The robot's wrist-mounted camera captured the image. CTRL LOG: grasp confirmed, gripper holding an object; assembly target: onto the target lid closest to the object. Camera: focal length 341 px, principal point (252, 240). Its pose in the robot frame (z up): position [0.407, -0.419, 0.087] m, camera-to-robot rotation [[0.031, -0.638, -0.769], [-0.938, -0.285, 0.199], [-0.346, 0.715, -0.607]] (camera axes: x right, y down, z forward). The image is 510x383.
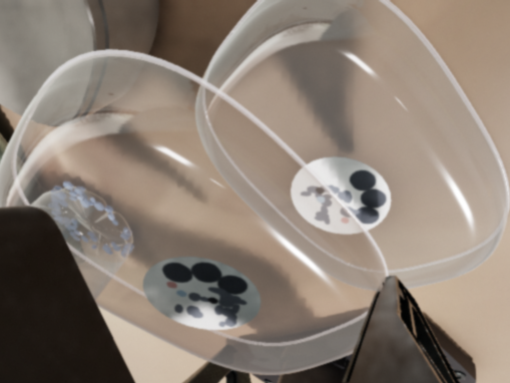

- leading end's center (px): (214, 248)
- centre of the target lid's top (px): (338, 199)
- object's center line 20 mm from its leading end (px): (203, 291)
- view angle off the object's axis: 47 deg
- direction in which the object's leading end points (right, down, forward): [0.11, -0.69, 0.71]
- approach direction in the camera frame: [0.35, -0.72, 0.61]
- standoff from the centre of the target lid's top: 34.0 mm
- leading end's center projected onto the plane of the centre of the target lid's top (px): (247, 190)
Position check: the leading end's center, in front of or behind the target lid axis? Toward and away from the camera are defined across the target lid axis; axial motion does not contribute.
behind
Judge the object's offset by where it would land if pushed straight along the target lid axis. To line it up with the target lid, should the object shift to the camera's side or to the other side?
the camera's side
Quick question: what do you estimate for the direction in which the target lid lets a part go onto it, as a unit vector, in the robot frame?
[0.00, 0.00, -1.00]
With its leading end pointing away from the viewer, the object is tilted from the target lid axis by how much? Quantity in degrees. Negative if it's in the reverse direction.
8
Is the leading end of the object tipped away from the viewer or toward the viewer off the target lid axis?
away
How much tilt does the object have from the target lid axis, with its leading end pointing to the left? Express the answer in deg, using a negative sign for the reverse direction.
12
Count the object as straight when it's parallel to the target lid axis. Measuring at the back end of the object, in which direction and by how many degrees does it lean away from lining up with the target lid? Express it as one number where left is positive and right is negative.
-12°
